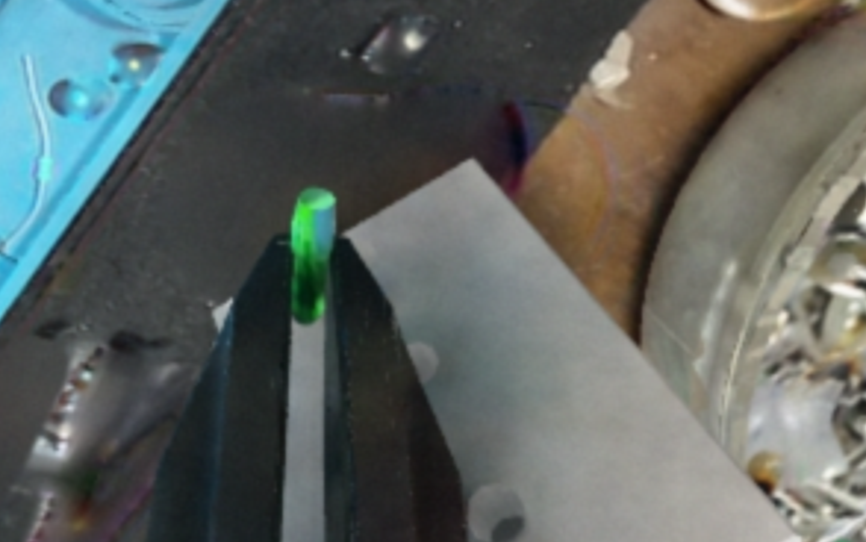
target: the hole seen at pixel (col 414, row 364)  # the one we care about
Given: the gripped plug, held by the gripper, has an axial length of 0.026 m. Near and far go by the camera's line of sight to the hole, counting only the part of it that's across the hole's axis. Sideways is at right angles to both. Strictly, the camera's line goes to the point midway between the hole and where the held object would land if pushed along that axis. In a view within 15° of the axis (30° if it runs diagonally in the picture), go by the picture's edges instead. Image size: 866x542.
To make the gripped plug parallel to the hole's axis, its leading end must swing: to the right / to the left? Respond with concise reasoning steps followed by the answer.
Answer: Leading end at (305, 315)
20 mm back along its center line: (316, 229)
If it were straight, that would be at (256, 252)
The difference has a component of 62.1 px to the right
At about 6.17 px/mm, that's 62.1 / 6.17 = 10.1 mm
Its back end leans asin(10.1 / 20) = 30° that way, so its leading end points to the left
So: Right
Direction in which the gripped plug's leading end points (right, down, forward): [-0.10, 0.85, 0.52]
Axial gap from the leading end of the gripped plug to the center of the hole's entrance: 25.5 mm
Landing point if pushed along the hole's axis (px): (355, 380)
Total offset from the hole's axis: 12.5 mm
